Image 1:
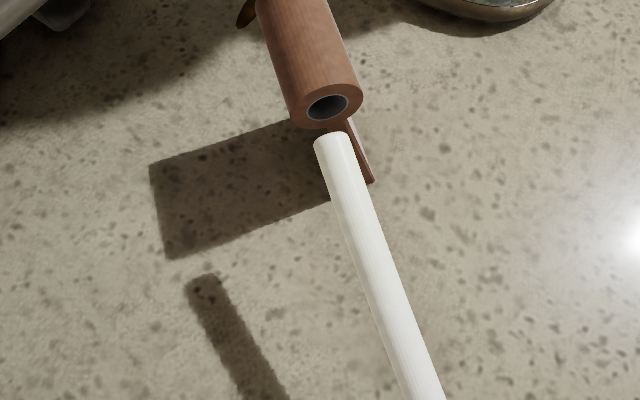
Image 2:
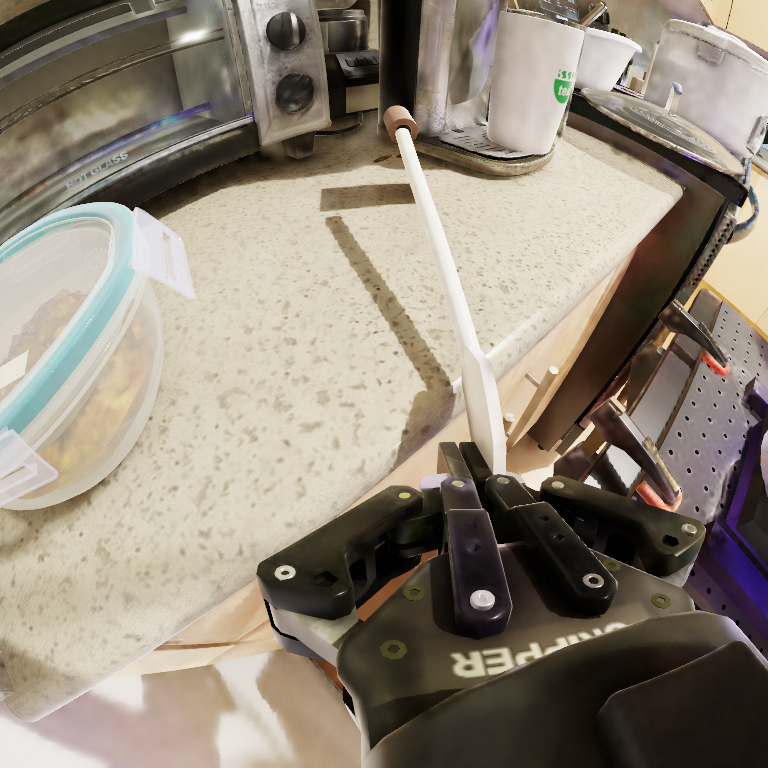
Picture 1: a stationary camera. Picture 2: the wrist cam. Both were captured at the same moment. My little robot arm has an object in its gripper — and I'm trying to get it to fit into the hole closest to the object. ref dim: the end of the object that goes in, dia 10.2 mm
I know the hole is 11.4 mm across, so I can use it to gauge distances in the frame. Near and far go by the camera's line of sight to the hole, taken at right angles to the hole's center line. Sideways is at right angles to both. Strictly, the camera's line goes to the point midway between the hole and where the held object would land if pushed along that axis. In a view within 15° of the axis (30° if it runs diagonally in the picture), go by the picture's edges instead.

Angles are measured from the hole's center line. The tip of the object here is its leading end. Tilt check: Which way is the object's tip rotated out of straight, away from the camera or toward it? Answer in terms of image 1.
The tip is rotated 16° toward the camera.
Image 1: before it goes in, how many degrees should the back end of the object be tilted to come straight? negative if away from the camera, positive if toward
+16°
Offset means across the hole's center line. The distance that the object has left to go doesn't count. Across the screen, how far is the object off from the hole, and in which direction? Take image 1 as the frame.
2.3 mm to the left
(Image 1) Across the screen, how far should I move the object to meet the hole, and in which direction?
2.3 mm to the right
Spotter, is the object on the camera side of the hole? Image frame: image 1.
Yes
